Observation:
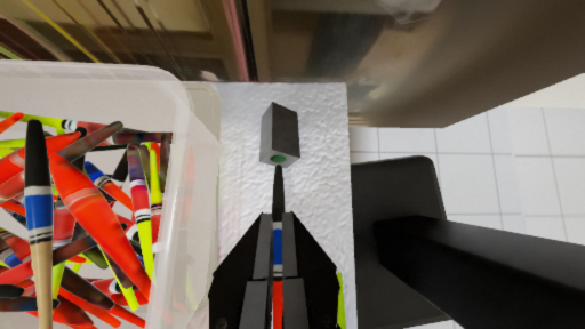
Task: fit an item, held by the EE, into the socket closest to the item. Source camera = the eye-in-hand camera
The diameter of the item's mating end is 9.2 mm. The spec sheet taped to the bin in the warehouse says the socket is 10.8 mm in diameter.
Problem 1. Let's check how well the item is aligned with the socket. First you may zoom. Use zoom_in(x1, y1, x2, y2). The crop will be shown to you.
zoom_in(240, 100, 360, 220)
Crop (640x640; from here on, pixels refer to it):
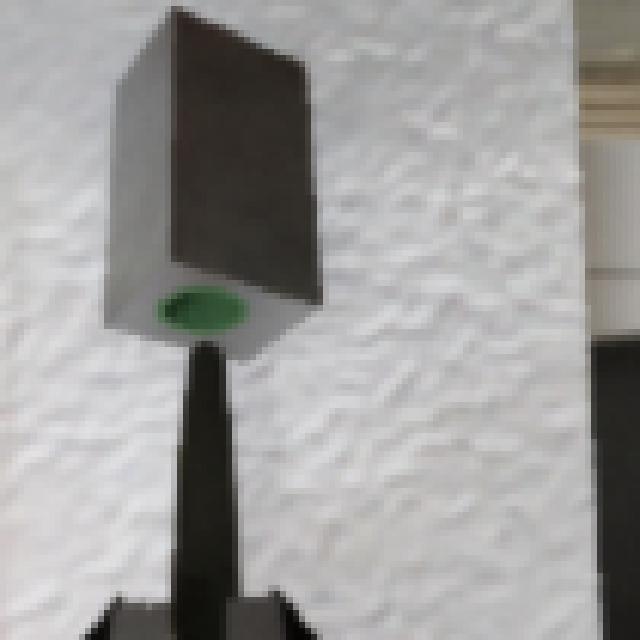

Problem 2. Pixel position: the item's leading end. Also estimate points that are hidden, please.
(205, 347)

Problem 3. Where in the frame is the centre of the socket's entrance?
(202, 310)

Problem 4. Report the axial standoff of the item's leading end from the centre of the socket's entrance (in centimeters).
0.43 cm

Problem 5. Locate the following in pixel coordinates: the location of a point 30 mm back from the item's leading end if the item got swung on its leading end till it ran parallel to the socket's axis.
(206, 554)

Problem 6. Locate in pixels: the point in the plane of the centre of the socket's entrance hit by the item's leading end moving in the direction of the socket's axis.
(205, 321)

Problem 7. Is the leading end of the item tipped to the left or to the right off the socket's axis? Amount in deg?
0 deg

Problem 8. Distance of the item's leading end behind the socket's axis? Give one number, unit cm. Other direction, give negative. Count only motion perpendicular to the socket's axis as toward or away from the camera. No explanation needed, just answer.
0.29

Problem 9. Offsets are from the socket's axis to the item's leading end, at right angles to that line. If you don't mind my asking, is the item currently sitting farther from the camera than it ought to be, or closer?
farther

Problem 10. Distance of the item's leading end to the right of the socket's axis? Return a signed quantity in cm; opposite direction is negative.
0.05

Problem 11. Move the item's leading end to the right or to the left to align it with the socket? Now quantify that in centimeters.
Left, 0.05 cm
